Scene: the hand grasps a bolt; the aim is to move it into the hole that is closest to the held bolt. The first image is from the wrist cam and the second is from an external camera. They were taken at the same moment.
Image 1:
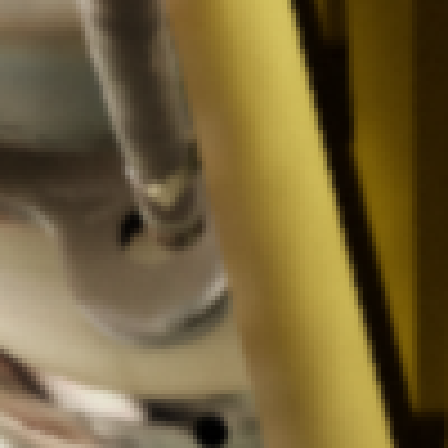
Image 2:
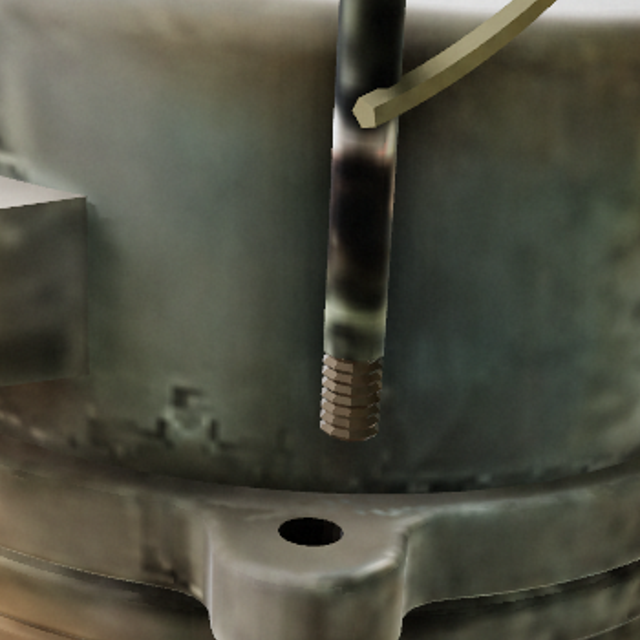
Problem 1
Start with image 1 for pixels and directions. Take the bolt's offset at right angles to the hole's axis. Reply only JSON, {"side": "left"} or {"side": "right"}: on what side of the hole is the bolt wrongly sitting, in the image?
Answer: {"side": "right"}
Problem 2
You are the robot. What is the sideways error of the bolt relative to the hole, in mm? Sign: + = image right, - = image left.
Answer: +3 mm
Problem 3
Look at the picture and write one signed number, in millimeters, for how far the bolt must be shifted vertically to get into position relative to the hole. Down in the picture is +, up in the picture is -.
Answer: -1 mm
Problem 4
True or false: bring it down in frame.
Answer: False
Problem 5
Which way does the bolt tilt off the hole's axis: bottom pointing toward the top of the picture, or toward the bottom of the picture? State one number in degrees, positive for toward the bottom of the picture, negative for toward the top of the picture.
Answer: 1
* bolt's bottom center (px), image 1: (176, 224)
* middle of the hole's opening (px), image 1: (149, 235)
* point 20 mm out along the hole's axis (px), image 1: (136, 193)
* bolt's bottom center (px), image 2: (349, 431)
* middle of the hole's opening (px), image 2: (310, 532)
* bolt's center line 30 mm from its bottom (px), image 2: (367, 84)
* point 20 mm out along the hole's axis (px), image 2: (319, 325)
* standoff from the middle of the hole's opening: 11 mm
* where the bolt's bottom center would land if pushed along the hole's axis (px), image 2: (343, 540)
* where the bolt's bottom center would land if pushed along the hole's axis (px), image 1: (181, 245)
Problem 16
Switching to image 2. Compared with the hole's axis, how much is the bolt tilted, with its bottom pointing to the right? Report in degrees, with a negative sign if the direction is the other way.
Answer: 0
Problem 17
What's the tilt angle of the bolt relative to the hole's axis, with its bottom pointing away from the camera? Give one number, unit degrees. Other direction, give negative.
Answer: -1
